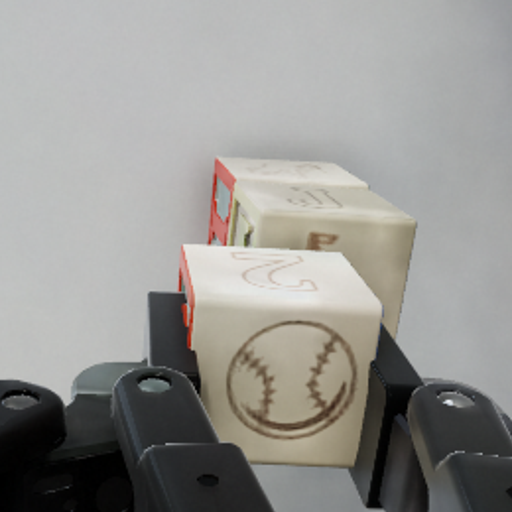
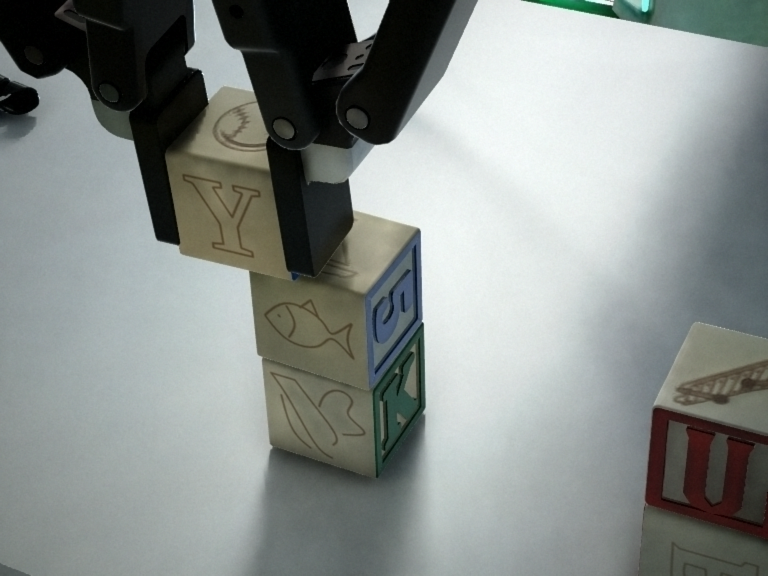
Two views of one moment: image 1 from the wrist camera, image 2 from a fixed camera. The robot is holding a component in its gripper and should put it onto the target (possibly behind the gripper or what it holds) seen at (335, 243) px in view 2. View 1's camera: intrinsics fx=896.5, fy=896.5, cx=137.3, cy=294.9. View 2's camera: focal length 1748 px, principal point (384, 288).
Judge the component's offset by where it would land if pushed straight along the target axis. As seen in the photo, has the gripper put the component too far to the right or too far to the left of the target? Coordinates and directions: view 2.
It has put it too far to the left.

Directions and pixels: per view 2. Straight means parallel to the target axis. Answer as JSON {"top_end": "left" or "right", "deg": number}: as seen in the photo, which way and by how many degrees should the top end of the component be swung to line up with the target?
{"top_end": "right", "deg": 3.2}

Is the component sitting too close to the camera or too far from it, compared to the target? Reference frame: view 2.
Too far
